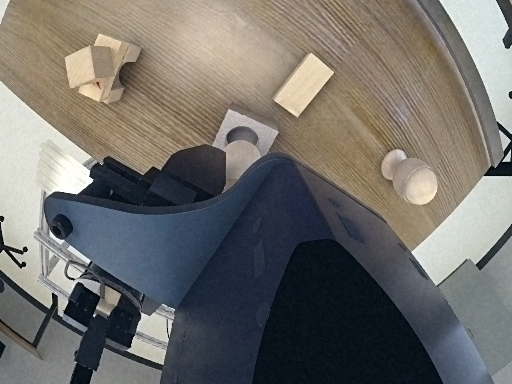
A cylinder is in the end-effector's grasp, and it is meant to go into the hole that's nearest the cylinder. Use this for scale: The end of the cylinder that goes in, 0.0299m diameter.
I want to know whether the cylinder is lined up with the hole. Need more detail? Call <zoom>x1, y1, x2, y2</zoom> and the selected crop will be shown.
<zoom>180, 110, 290, 220</zoom>
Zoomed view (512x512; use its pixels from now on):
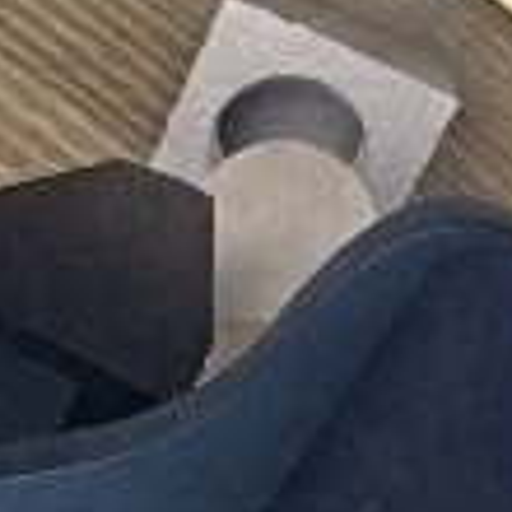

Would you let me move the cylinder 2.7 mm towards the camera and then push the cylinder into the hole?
Not yet. Tilt the cylinder's back end 9 deg away from the camera, pivoting on its leading end. Then make that move, and push it straight in.

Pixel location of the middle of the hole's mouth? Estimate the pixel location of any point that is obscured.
(288, 154)

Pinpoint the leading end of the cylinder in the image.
(282, 232)

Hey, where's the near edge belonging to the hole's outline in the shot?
(293, 75)

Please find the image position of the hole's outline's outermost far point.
(282, 229)

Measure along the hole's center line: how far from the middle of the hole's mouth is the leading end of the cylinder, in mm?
Hard to tell from this far: roughly 29 to 50 mm. A closer look would settle it.

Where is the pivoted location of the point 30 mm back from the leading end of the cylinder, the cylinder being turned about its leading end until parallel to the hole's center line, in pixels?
(277, 314)

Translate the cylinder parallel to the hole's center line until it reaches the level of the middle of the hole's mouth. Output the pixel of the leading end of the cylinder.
(286, 167)
